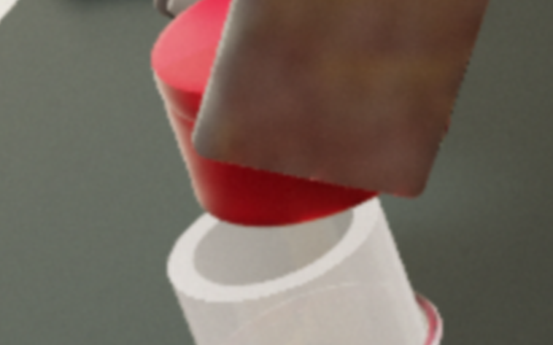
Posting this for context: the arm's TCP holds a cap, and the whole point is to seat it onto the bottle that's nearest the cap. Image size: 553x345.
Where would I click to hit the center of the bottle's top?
(272, 236)
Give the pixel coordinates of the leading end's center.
(322, 153)
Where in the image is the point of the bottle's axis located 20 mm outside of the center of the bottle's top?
(215, 87)
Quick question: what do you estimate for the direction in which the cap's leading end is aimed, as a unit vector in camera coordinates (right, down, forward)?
[0.34, 0.81, 0.48]
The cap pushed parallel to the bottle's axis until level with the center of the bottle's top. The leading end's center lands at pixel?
(328, 168)
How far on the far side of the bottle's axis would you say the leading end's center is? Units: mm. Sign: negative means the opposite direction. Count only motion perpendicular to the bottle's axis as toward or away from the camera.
10.3
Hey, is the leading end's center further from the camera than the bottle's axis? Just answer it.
Yes
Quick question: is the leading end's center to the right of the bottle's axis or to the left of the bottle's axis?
Right
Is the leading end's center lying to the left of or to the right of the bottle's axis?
Right
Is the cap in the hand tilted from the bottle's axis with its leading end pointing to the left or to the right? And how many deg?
Left, 1 degree
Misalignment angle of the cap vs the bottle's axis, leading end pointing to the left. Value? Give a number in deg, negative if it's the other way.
1
